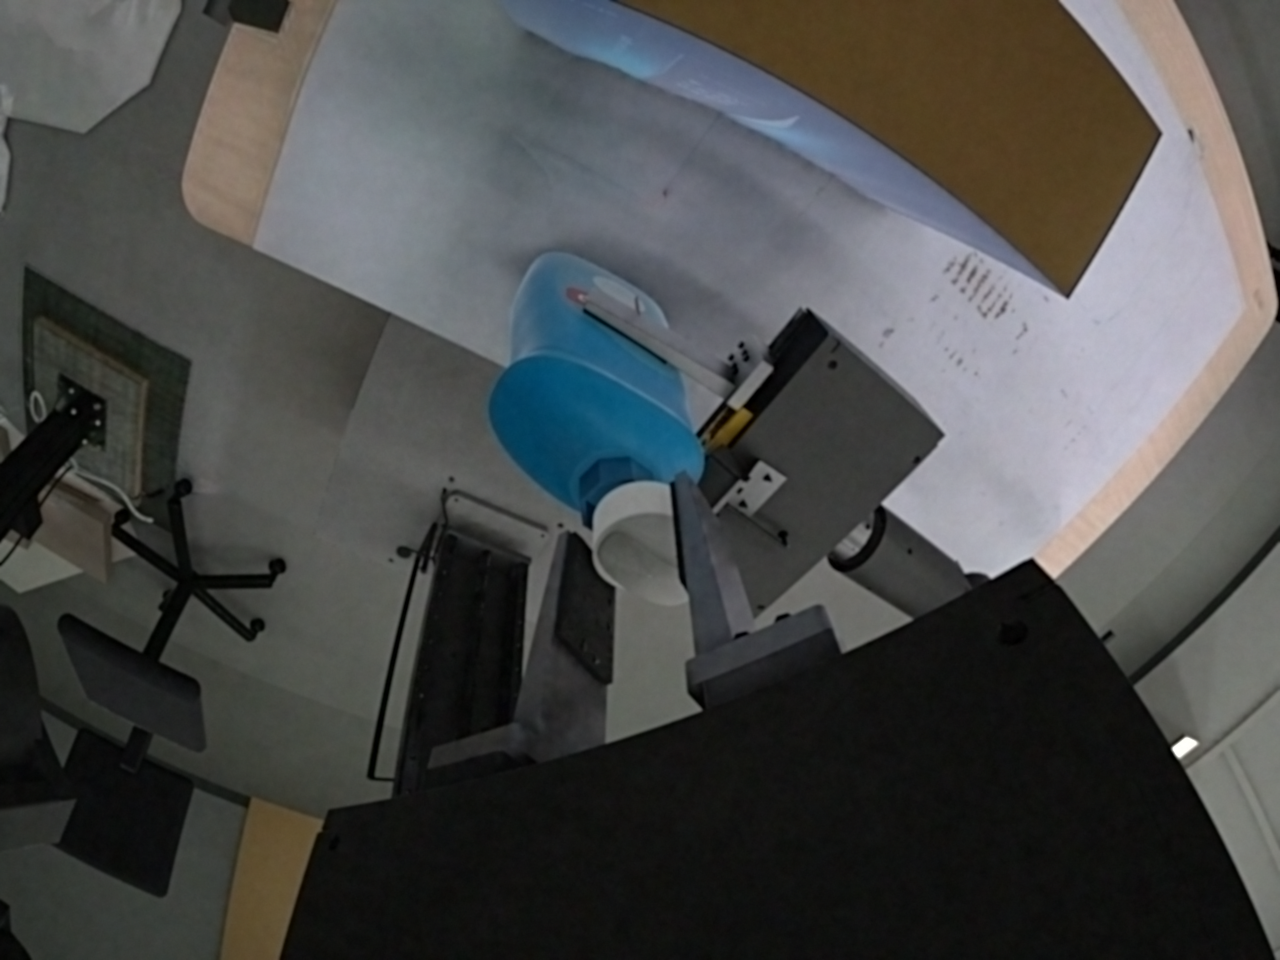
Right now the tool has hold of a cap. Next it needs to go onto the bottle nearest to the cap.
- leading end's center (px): (642, 521)
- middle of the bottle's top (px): (618, 510)
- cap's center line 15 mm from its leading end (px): (646, 553)
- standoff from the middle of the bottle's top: 4 mm
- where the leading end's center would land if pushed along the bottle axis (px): (641, 512)

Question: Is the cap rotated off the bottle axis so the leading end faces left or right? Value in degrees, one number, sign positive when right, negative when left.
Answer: 0.7

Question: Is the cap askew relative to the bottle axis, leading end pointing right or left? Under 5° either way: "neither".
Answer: neither

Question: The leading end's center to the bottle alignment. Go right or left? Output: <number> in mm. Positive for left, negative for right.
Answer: 7

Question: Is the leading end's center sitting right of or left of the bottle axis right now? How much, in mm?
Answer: 7 mm right

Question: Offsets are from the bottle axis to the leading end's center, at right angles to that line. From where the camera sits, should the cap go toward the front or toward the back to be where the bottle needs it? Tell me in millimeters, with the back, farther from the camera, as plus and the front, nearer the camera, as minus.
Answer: -2 mm
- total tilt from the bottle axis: 1.3°
